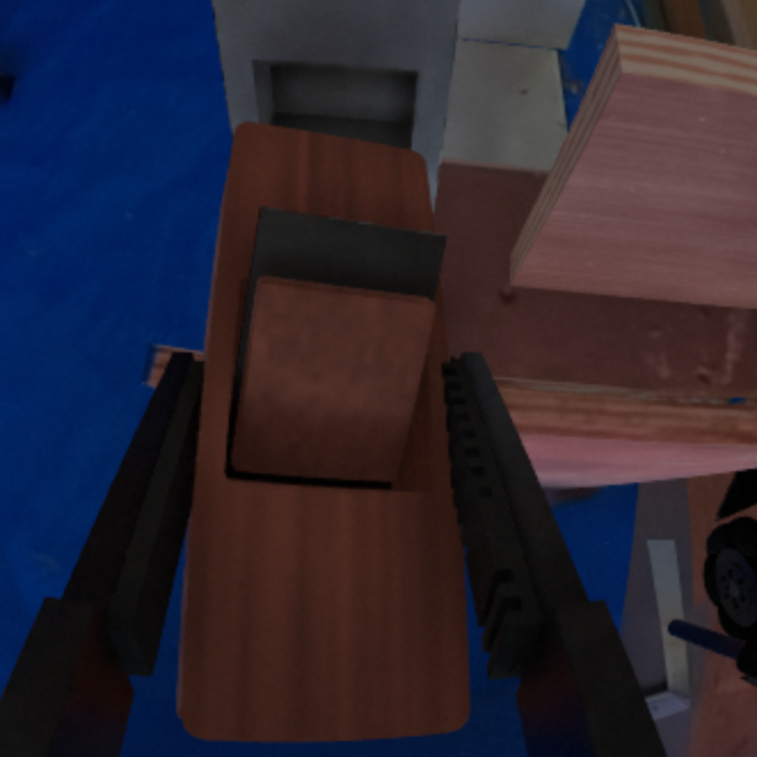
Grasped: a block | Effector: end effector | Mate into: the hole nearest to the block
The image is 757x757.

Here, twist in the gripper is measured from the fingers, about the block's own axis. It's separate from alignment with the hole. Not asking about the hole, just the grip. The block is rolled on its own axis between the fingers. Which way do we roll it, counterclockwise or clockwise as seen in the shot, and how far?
Counterclockwise, 14°
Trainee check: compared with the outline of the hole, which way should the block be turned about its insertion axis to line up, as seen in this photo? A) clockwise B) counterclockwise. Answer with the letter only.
B
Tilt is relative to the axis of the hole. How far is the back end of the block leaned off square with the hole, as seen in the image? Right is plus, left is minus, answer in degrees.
9°
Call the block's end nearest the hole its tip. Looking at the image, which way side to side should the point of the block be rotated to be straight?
Right
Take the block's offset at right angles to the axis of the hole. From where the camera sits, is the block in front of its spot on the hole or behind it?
in front
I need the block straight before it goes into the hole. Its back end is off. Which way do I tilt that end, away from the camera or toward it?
Toward the camera.
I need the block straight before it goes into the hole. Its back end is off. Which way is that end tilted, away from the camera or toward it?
Away from the camera.
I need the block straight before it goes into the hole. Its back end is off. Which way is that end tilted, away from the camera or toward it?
Away from the camera.
